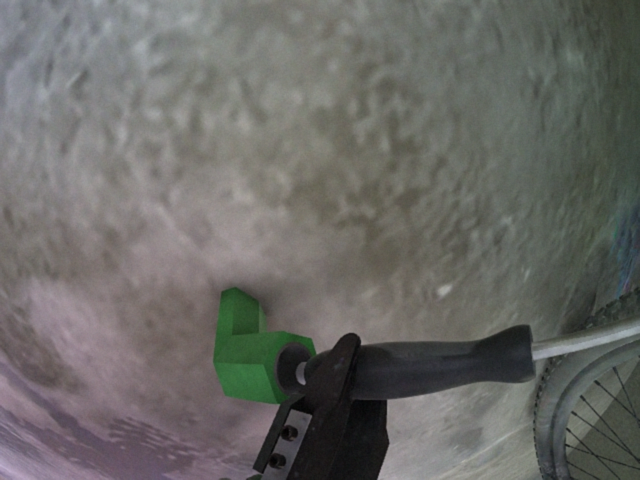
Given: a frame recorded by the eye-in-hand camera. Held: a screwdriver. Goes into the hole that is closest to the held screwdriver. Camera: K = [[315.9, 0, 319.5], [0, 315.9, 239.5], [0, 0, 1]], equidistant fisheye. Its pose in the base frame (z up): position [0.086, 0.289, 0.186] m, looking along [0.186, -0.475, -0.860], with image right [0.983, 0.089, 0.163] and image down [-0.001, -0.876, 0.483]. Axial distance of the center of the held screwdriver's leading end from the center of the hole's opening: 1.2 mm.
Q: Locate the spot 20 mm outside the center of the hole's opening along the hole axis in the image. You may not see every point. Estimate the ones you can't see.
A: (330, 369)

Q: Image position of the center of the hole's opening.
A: (295, 369)

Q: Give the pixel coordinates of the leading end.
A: (303, 373)

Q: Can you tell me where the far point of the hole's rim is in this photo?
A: (312, 369)

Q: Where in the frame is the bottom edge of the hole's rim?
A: (295, 394)

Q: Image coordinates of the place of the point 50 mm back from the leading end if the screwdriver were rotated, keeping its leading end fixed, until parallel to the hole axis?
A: (404, 370)

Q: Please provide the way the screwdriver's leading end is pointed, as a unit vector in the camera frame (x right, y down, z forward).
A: [-0.75, 0.28, 0.60]

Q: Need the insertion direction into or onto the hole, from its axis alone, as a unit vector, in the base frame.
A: [-0.63, -0.59, -0.51]

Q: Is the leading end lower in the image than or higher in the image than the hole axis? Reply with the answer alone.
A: lower

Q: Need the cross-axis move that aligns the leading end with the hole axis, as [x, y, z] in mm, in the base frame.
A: [-2.7, 2.9, -0.1]

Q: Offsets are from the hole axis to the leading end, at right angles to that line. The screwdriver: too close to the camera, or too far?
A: Too far

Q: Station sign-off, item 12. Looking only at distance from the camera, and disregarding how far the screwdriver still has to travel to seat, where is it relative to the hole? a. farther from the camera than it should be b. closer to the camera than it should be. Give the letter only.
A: a

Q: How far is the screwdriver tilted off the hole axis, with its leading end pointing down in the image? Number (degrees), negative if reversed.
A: 0

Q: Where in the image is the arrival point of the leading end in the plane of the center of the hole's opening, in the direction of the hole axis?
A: (301, 373)
